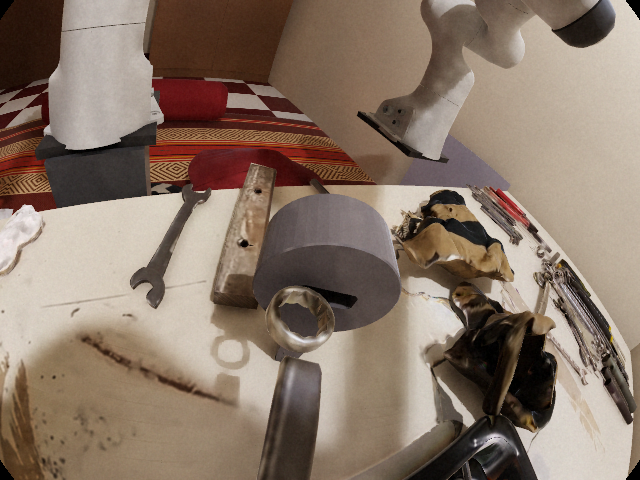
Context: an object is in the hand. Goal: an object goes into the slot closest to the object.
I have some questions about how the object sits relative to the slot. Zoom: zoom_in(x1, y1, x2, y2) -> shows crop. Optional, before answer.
zoom_in(110, 140, 450, 480)
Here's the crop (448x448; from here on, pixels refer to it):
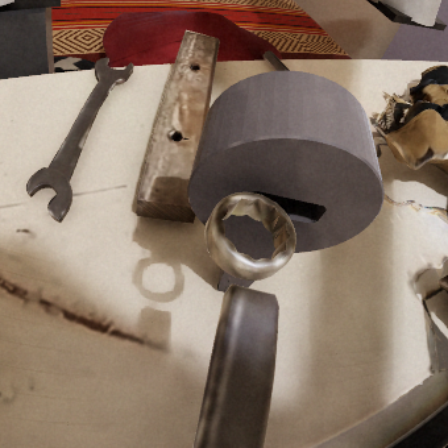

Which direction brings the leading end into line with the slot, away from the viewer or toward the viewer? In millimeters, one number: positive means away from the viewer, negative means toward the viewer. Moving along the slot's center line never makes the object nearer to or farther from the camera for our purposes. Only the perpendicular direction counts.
11

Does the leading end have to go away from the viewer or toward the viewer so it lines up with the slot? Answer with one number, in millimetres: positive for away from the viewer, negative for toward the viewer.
11

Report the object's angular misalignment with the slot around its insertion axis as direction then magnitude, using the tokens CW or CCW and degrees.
CW 5

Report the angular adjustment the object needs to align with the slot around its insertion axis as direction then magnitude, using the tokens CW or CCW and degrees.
CCW 5

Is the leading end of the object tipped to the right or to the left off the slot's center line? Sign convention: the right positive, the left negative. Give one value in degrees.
5
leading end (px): (257, 200)
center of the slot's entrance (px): (285, 208)
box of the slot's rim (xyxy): [242, 189, 329, 224]
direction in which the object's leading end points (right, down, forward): [0.12, -0.67, 0.73]
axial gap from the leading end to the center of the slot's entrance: 5 mm
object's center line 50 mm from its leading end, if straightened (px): (241, 397)
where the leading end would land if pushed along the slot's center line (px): (258, 184)
